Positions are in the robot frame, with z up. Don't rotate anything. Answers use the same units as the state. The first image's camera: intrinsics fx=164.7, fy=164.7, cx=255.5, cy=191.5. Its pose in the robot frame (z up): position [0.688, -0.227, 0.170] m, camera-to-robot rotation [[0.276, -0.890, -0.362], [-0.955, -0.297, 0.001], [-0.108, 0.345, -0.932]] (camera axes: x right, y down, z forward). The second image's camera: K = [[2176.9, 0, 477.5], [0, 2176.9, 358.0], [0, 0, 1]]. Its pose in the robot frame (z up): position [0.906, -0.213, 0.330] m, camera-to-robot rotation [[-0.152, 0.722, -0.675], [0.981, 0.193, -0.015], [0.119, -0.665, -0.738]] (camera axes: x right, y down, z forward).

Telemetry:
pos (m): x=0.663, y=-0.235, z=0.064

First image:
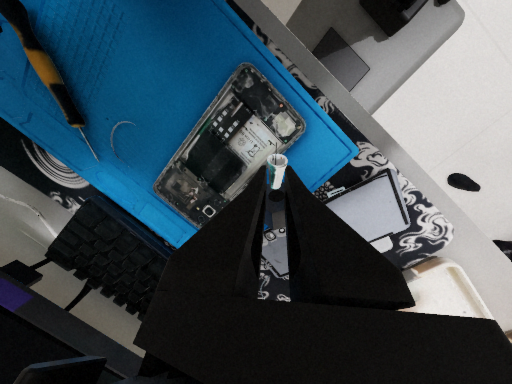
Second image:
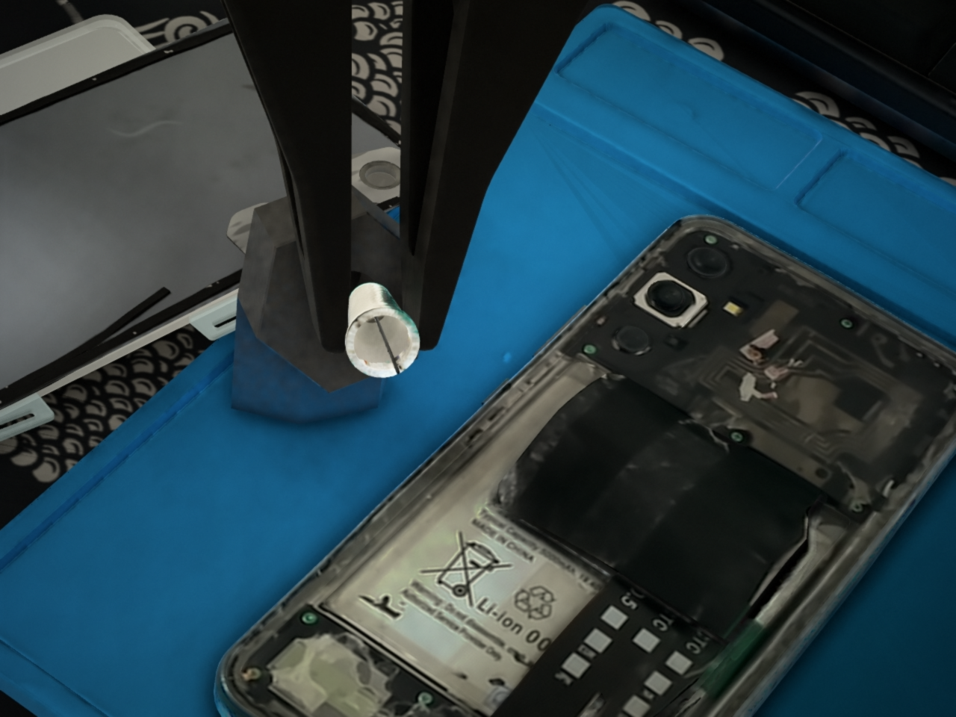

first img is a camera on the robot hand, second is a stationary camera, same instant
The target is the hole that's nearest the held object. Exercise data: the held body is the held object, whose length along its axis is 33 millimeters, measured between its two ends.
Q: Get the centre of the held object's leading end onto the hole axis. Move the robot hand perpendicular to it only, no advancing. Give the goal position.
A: x=0.666, y=-0.234, z=0.059
